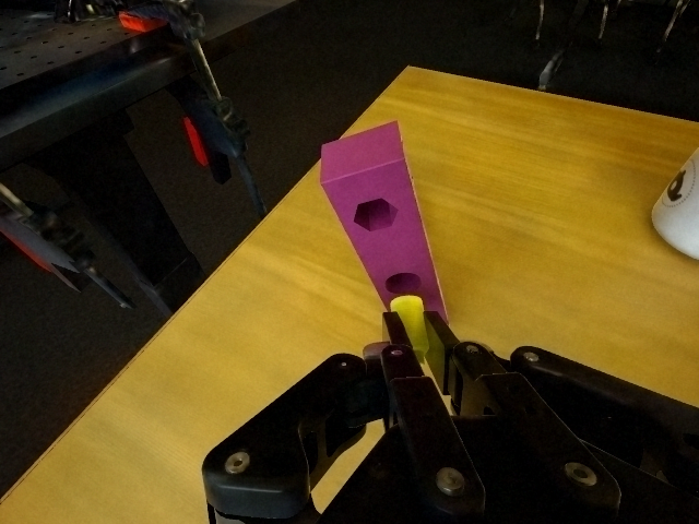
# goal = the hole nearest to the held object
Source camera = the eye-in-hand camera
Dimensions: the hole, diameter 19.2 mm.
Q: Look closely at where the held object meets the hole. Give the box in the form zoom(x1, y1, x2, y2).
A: zoom(360, 260, 480, 380)
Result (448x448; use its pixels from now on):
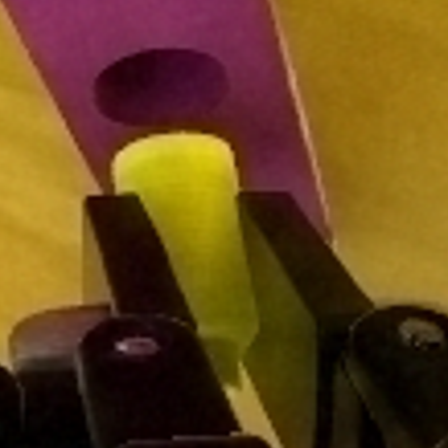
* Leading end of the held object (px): [172, 158]
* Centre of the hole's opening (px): [160, 89]
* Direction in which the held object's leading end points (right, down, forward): [-0.03, -0.84, 0.54]
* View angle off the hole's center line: 55.6 degrees
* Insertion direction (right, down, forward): [-0.02, -0.78, 0.63]
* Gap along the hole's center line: 10.4 mm
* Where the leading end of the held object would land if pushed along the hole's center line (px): [162, 95]
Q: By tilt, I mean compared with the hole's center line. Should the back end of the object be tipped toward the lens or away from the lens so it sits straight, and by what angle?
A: Toward the lens, 6.2°
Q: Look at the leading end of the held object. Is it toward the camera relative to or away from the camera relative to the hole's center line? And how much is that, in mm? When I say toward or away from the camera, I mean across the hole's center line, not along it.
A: 1.6 mm away
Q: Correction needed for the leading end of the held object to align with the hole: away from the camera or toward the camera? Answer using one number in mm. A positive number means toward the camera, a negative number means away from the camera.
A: 1.6
